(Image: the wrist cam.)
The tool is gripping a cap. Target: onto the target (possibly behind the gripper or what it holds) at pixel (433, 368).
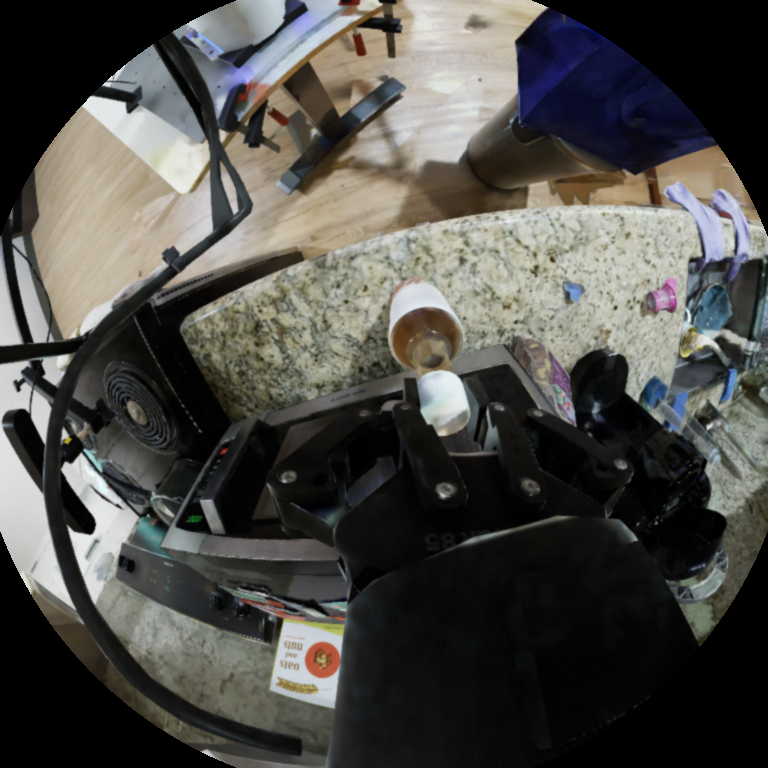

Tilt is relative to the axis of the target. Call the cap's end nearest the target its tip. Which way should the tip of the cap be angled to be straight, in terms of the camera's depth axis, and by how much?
Away from the camera, 8°
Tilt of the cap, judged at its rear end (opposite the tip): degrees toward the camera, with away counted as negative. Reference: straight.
-8°
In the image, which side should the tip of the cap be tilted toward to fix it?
Left
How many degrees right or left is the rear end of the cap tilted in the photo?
3° left.
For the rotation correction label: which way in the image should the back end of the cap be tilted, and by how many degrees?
Right, 3°
